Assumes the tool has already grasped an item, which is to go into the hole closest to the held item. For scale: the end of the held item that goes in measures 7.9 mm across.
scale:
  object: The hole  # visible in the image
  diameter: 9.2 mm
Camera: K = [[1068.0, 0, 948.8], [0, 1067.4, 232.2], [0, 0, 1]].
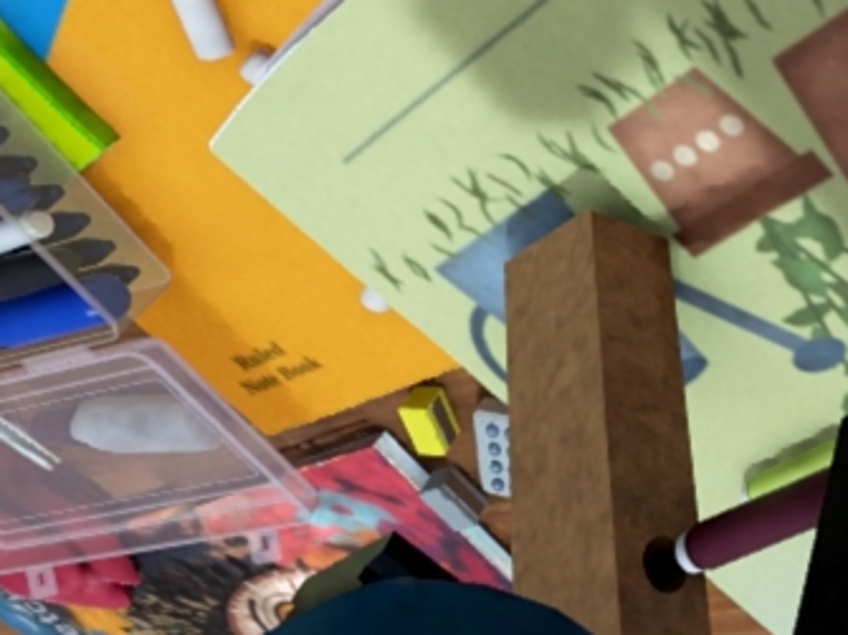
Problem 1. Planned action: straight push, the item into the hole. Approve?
No. Swing the item's rear end 4° towards the camera, pivoting on its leading end. Shift the item 1.7 mm towards the camera. Then slide it straight in.
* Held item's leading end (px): (683, 555)
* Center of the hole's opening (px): (665, 564)
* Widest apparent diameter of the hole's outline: 59 px
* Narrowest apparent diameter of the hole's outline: 43 px
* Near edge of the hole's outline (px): (645, 573)
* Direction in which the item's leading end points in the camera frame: [-0.84, 0.42, 0.35]
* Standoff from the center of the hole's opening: 2.5 mm
